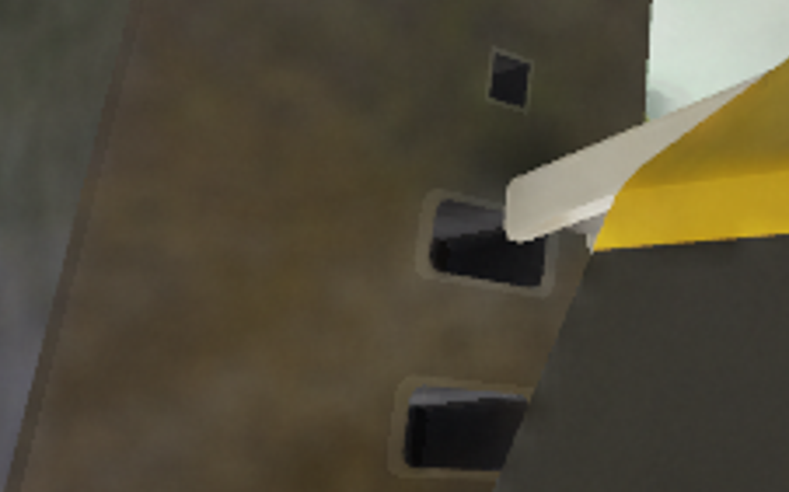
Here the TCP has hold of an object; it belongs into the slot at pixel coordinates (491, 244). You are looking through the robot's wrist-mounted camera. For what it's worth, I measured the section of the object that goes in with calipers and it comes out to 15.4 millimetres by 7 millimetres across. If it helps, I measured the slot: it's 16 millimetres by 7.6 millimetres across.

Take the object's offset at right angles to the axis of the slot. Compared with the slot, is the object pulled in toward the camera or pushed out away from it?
Pushed out

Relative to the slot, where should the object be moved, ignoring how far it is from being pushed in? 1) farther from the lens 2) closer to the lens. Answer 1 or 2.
2

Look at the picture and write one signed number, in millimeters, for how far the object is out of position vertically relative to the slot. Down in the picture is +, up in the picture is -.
-1.2 mm

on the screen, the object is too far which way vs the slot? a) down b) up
b

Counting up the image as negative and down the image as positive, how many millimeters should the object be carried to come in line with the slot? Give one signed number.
+1.2 mm

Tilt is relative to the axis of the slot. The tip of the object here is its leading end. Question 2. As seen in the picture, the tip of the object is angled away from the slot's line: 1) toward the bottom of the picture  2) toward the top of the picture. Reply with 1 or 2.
1

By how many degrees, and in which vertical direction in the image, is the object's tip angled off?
7° down

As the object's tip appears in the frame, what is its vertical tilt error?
Tip tilted down

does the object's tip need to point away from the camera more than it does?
no
